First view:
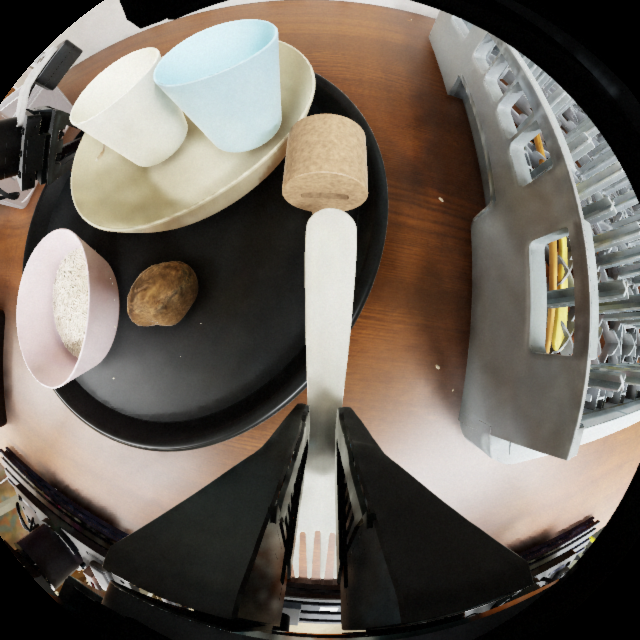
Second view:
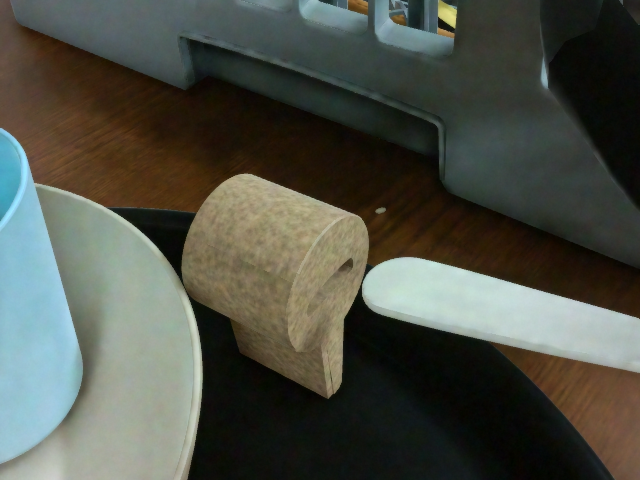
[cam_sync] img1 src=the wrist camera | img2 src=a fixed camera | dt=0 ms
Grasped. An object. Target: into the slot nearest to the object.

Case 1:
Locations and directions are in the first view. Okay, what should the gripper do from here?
Tilt the object's tail end 10 degrees to the far side, pivoting on its leading end. Shift the object 3.6 mm left and 6.1 mm to the far side. Then push it straight in.
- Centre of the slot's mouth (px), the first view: (324, 195)
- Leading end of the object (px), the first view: (332, 209)
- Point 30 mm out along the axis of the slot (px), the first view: (322, 252)
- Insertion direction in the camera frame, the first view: [0.04, -1.00, 0.04]
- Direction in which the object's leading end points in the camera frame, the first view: [0.05, -0.98, 0.21]
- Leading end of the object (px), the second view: (368, 275)
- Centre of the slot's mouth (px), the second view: (330, 284)
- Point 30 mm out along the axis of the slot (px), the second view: (424, 326)
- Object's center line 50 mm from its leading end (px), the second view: (544, 326)
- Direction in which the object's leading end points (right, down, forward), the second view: [-0.80, -0.21, 0.56]
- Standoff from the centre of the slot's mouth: 10.5 mm
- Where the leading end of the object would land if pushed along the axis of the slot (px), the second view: (336, 261)
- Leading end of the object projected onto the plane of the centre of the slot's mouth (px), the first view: (332, 189)

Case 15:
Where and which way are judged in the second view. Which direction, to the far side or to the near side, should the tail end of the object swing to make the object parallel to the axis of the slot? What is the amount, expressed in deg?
Far side, 8 degrees

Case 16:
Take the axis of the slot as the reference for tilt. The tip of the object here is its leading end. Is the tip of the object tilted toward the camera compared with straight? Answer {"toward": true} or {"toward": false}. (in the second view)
{"toward": false}

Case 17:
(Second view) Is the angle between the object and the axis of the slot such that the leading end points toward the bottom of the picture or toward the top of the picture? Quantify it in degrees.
Down, 6 degrees

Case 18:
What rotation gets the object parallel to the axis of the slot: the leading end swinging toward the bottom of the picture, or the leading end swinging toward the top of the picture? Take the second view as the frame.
Up

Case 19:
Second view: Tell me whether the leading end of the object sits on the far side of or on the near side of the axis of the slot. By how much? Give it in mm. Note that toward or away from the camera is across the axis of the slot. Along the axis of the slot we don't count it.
Near side, 2.5 mm

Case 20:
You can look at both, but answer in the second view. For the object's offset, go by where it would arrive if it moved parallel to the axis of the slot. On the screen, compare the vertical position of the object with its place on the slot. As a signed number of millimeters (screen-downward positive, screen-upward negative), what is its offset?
-6.6 mm

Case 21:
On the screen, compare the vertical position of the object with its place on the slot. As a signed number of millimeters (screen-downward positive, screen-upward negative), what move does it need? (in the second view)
+6.6 mm
